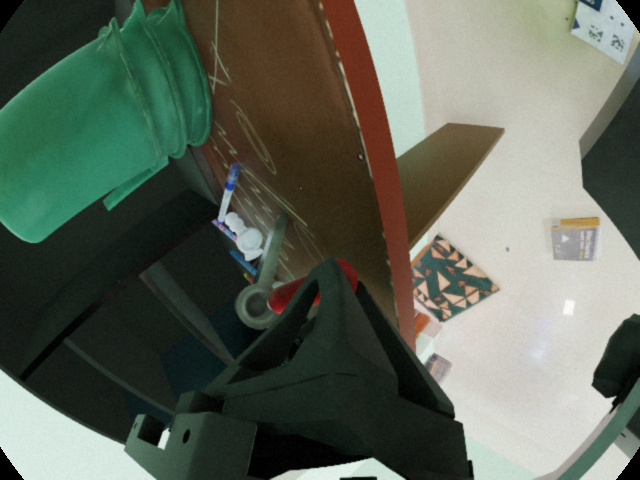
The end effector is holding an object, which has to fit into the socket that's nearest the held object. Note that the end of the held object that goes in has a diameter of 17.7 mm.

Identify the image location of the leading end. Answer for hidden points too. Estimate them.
(272, 303)

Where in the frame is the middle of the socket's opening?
(259, 306)

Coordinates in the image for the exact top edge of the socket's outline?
(259, 291)

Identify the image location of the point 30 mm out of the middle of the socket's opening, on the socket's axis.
(265, 307)

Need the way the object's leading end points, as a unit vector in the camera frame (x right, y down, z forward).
[-0.68, 0.37, 0.64]

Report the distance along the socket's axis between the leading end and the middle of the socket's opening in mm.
Unclear from nearly end-on: probably 0 to 7 mm. A look from the side would settle it.

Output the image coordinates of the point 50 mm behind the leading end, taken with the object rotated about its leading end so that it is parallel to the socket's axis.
(289, 303)

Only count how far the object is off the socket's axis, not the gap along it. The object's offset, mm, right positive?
7.8 mm

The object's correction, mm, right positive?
-7.8 mm

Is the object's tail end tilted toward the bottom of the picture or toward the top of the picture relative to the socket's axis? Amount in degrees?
Up, 12 deg

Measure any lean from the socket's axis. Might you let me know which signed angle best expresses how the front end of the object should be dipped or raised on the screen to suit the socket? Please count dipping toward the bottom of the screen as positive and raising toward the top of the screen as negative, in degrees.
-12°

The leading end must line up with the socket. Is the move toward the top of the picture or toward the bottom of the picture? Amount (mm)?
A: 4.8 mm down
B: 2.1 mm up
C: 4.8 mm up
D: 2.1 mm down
D

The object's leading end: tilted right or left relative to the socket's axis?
Left
